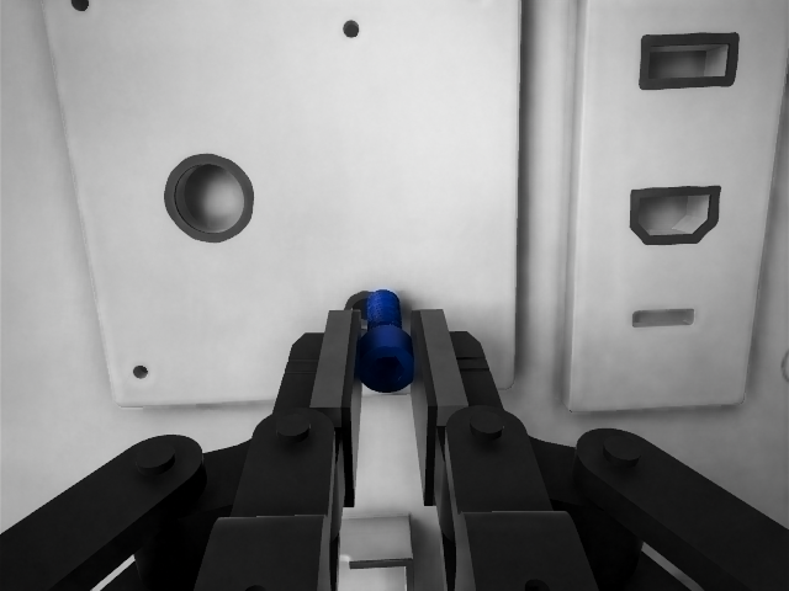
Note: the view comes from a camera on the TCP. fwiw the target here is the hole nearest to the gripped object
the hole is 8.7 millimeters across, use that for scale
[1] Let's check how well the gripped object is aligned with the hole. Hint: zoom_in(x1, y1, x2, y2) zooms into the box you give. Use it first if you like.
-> zoom_in(310, 260, 460, 410)
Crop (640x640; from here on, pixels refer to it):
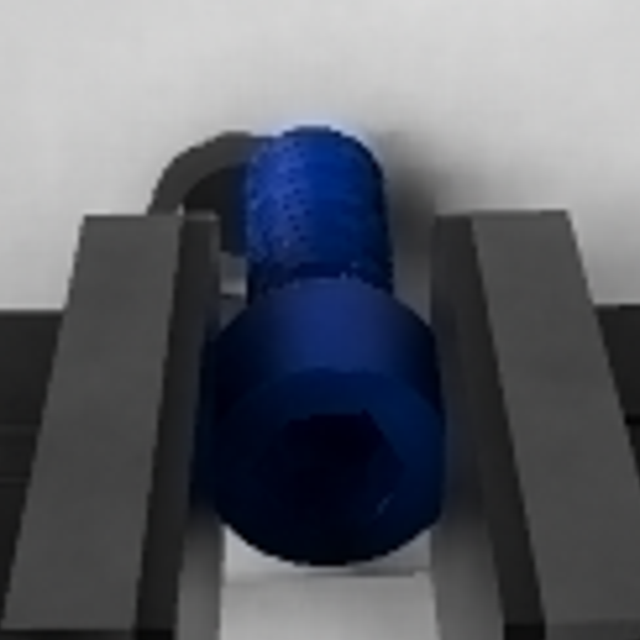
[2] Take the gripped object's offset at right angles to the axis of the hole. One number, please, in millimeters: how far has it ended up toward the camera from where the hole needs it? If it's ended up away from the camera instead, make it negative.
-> +4.5 mm
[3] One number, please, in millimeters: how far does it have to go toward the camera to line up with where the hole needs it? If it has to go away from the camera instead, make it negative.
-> -4.5 mm
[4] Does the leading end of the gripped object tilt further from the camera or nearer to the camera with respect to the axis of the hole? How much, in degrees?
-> 16 degrees nearer
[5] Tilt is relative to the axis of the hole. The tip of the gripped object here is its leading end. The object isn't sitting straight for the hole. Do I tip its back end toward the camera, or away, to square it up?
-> Toward
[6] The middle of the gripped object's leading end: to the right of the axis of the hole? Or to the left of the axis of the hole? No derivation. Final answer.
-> right
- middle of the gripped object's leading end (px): (314, 182)
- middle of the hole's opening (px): (245, 233)
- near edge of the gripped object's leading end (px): (317, 121)
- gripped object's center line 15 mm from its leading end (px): (322, 324)
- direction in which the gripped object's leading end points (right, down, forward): [-0.04, -0.51, 0.86]
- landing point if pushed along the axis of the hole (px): (314, 163)
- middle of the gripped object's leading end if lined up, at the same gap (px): (244, 253)
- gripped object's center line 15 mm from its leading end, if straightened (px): (317, 256)
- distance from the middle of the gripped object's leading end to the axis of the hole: 6.2 mm
